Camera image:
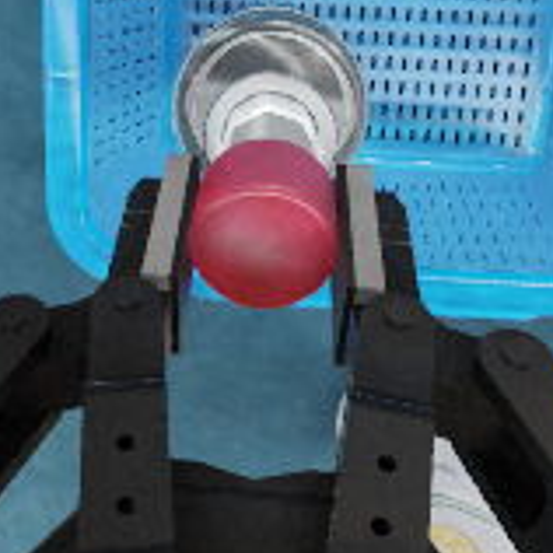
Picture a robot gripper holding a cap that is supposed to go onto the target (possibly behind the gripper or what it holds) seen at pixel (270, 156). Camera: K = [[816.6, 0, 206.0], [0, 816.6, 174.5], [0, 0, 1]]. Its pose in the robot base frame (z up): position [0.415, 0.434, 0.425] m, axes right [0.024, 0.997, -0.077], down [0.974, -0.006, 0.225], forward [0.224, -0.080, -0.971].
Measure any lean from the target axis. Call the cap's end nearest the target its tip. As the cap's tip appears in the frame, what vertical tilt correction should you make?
Tip tilted down
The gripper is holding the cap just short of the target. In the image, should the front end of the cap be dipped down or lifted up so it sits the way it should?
down
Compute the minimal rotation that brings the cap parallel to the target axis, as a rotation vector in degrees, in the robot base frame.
[-2, -15, 0]
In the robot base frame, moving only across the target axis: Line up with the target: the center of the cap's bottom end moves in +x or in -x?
-x
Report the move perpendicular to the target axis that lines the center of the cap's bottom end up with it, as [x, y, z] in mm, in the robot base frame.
[-7.5, 0.8, 0.0]
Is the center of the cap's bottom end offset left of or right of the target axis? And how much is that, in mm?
Left, 1 mm
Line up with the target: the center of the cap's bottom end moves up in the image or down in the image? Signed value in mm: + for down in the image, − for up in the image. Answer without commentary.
-7
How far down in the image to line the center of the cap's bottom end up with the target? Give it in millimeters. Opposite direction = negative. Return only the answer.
-7
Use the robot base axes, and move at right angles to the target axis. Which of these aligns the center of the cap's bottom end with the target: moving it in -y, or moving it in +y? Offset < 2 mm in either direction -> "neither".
neither
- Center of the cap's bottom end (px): (266, 199)
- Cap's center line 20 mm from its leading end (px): (262, 249)
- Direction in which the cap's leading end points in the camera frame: [0.10, -0.47, 0.88]
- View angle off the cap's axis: 30 degrees
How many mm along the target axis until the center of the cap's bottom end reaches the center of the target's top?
Hard to tell when looking along the axis: probably 4 to 23 mm. A side view would help.
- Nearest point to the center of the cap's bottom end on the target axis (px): (270, 166)
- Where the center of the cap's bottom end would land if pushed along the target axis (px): (267, 188)
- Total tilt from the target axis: 15 degrees
